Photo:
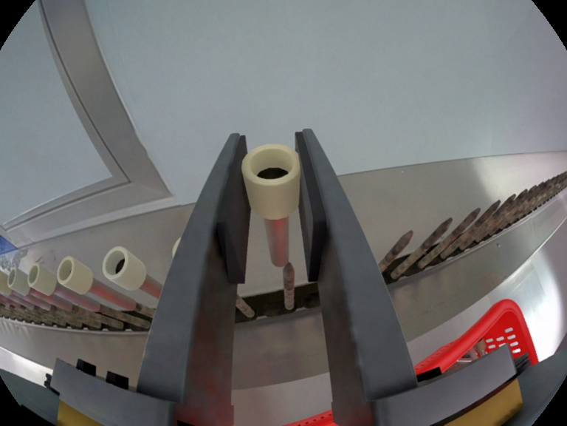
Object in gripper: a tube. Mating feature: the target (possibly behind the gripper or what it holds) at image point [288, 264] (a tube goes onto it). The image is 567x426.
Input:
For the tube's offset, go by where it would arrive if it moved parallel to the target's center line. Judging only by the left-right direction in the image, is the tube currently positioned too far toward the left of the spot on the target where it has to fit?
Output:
Yes

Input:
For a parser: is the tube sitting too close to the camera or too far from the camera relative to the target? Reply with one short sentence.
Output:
It is too far from the camera.

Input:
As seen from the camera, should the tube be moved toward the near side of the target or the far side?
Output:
near

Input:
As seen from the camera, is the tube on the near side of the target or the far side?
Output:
far
